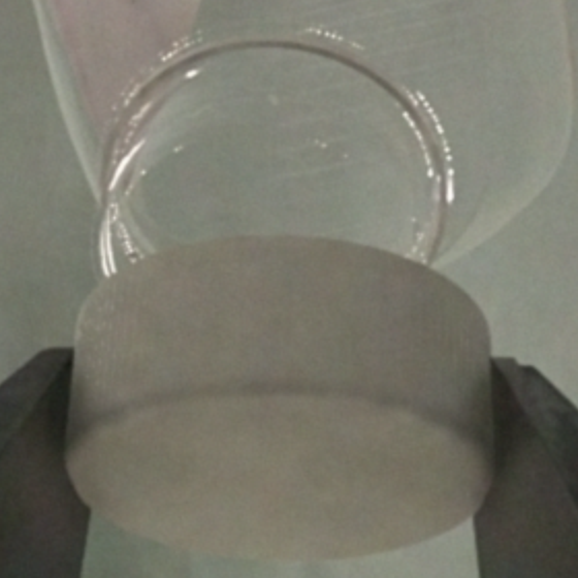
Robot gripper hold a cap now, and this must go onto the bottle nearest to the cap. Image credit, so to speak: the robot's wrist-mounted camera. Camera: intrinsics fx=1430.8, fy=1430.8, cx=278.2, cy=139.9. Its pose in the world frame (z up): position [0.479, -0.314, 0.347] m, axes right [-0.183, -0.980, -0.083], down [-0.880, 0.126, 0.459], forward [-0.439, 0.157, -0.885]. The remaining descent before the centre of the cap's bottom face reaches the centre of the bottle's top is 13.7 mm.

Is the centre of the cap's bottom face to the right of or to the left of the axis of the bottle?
Right
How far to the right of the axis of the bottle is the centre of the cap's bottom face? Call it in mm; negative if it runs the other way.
+3.7
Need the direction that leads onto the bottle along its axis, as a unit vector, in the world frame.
[0.00, 0.00, -1.00]
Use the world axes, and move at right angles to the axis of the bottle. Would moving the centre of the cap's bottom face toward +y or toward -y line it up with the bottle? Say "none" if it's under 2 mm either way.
+y
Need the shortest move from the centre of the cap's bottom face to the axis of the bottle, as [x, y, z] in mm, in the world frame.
[1.0, 3.5, 0.0]
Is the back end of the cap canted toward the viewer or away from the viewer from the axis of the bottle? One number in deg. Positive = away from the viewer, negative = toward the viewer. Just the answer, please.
+26
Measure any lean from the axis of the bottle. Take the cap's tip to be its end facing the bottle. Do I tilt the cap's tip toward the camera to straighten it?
No.
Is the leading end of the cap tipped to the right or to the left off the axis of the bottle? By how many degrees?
6° left
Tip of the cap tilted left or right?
Left
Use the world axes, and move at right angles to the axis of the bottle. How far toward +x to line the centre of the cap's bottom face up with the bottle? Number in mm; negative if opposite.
+1.0
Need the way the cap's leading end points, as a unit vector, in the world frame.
[0.44, -0.04, -0.90]
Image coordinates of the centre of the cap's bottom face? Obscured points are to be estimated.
[283, 344]
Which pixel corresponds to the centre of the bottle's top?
[260, 268]
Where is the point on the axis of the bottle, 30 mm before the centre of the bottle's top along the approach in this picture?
[230, 440]
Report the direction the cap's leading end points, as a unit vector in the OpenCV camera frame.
[0.03, -0.81, 0.59]
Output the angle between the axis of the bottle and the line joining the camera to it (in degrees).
33
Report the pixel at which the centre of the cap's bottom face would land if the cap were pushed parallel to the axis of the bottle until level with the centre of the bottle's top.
[293, 272]
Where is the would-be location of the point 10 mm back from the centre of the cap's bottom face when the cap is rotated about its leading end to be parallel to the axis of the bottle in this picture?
[275, 403]
